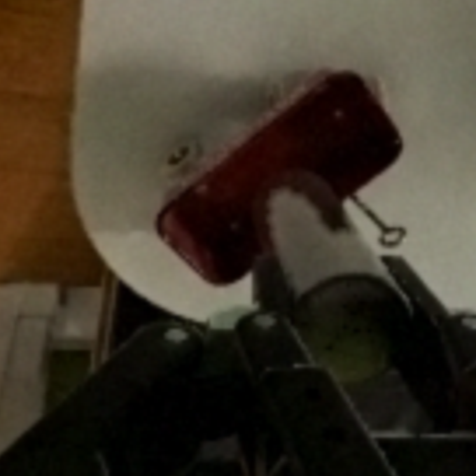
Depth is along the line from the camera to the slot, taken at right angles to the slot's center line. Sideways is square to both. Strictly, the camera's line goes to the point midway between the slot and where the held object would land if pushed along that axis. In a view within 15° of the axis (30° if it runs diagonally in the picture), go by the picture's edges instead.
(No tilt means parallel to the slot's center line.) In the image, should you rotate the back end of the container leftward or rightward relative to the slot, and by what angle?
Rightward, 2°
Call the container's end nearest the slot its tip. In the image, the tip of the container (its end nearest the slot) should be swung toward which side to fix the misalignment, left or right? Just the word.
left
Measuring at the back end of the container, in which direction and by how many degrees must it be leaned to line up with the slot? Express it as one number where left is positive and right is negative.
-2°
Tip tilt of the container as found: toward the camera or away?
As found, the tip is tilted 11° away from the camera.
